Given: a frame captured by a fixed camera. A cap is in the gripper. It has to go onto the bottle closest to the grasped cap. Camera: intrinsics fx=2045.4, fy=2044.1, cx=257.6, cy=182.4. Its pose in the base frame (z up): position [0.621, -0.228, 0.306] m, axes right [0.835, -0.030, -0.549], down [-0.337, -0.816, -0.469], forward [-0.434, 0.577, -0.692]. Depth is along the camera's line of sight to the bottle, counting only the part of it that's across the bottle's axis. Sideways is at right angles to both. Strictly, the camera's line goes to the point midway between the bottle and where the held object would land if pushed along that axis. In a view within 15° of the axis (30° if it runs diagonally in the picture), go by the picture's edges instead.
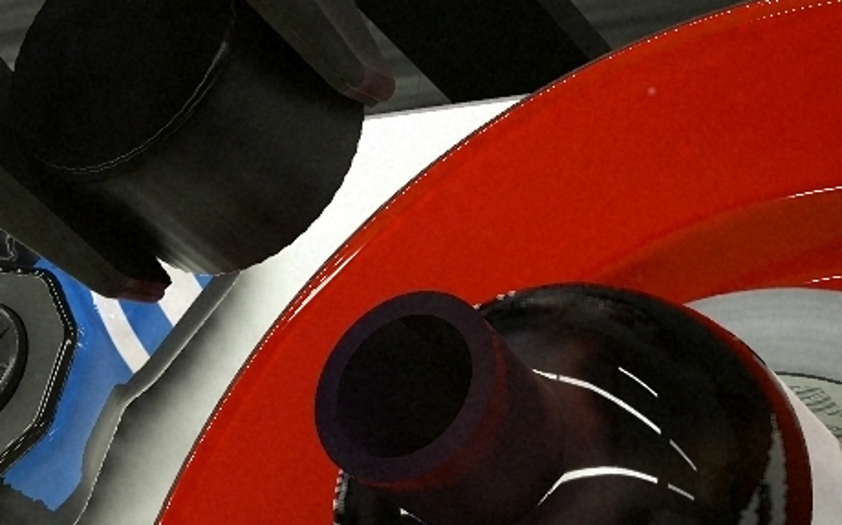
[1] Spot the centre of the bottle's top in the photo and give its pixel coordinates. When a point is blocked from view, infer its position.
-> (402, 384)

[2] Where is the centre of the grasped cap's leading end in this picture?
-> (247, 148)

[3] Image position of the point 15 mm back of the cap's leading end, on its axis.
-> (152, 76)

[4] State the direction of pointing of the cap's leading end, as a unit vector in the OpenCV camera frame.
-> [0.57, 0.42, 0.71]

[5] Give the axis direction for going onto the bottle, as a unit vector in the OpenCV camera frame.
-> [0.55, 0.47, 0.69]

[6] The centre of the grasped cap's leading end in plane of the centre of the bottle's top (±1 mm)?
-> No

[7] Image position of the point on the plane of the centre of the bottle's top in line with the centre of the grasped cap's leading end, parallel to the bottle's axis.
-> (431, 307)

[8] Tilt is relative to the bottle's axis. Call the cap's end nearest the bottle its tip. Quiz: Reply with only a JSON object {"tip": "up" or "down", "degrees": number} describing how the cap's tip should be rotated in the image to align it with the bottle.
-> {"tip": "down", "degrees": 3}

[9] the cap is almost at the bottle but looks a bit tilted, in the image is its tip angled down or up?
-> its tip is angled up.

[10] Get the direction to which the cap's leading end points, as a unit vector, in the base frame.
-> [0.03, 0.05, -1.00]

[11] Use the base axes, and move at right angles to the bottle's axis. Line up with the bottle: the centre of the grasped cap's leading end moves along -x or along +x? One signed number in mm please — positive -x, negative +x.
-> 4.2

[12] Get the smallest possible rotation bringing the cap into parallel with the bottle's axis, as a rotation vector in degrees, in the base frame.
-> [-3, 2, 0]

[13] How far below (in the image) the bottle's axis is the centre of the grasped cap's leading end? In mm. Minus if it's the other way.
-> -8.3

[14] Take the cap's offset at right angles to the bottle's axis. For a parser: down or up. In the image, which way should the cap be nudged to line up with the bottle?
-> down

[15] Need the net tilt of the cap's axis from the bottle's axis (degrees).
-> 3
